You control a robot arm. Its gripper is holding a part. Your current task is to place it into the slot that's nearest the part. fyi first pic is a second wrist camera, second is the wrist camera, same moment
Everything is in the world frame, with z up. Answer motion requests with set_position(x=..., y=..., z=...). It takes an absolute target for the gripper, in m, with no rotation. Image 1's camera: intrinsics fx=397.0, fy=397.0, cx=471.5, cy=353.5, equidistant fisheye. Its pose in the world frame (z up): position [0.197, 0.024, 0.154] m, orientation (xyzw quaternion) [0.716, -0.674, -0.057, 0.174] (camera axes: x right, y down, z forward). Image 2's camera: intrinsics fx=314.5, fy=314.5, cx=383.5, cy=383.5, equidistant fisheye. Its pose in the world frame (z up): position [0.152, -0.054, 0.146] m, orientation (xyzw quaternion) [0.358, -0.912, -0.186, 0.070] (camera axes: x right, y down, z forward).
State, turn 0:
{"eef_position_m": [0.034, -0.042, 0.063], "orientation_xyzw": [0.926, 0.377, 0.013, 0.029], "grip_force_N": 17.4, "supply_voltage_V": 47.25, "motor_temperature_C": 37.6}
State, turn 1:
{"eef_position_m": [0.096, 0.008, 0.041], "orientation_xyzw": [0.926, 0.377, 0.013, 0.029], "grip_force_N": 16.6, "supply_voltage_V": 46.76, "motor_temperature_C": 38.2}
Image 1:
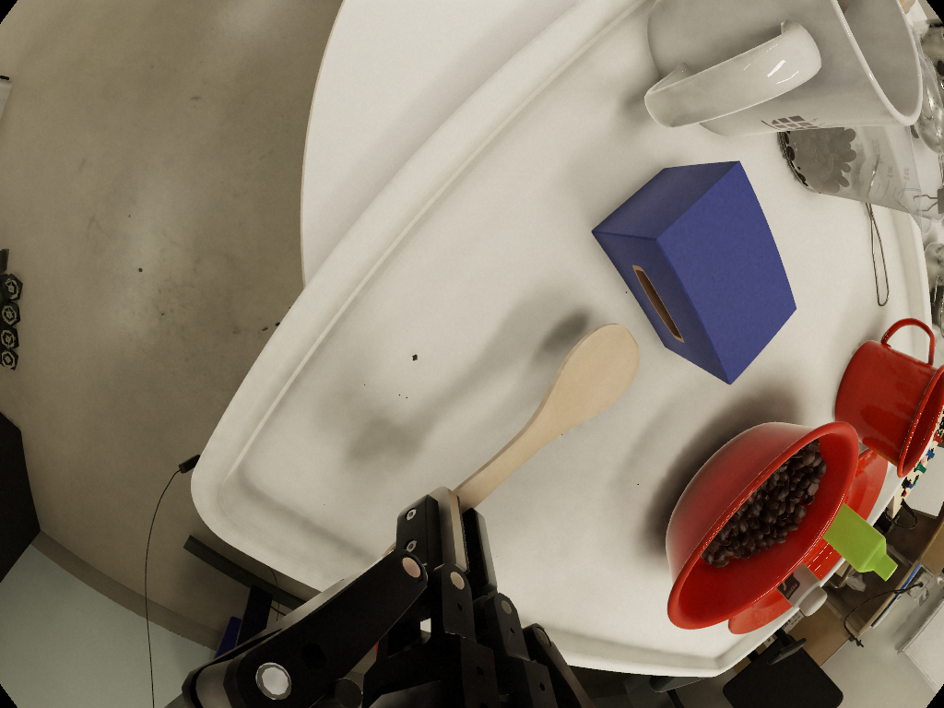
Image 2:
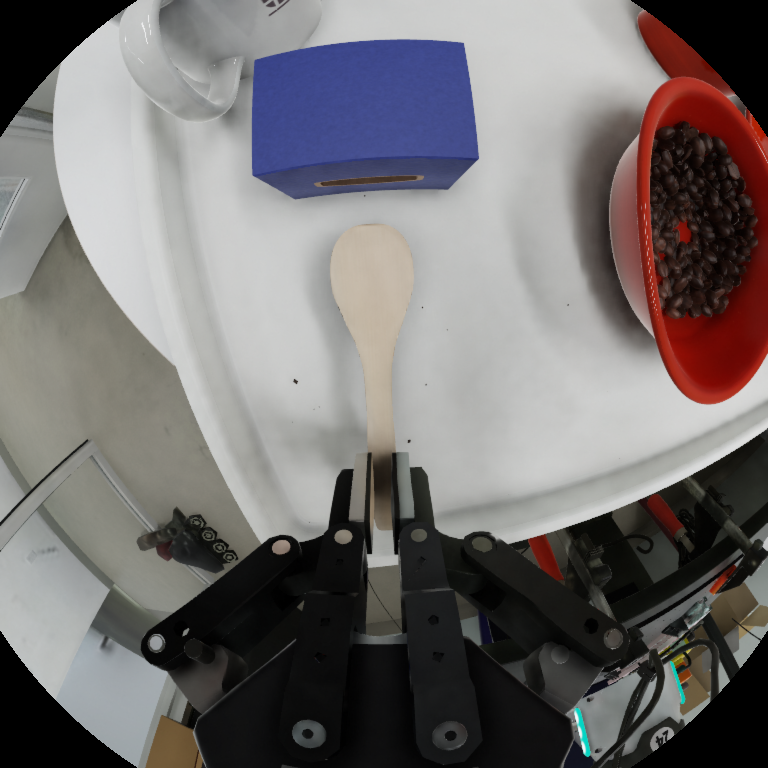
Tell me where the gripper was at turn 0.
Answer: [0.034, -0.042, 0.063]
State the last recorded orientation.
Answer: [0.926, 0.377, 0.013, 0.029]
